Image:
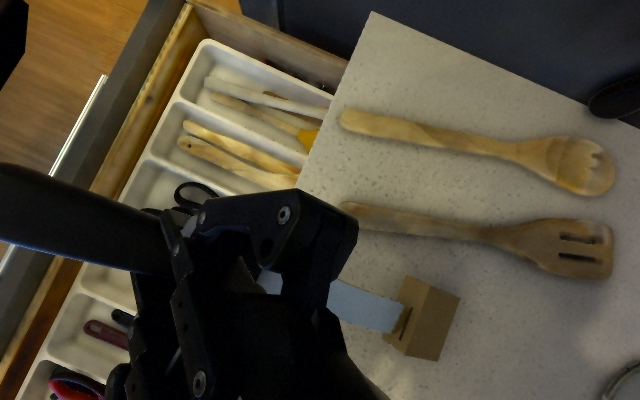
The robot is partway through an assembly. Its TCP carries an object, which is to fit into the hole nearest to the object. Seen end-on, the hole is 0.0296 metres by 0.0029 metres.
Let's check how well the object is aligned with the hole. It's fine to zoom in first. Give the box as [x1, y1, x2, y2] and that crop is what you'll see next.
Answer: [310, 250, 430, 370]
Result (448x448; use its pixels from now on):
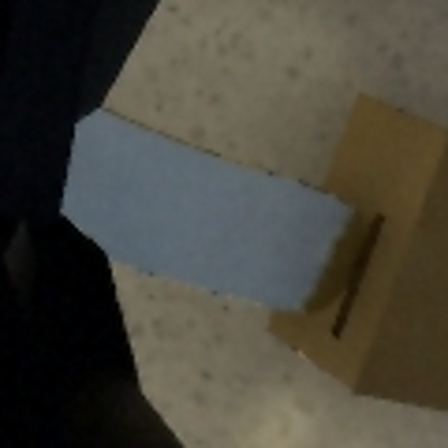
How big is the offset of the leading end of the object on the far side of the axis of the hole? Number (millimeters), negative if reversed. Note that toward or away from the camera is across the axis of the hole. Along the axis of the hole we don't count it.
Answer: +0.2
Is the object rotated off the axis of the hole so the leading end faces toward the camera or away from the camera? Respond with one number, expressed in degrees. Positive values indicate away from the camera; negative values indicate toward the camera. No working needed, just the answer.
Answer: 0
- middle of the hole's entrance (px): [357, 274]
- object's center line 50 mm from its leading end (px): [207, 223]
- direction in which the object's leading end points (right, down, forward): [0.76, 0.38, 0.52]
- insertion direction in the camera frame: [0.76, 0.39, 0.53]
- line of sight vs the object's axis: 37°
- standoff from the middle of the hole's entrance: 0.2 mm
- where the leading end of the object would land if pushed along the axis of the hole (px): [358, 267]
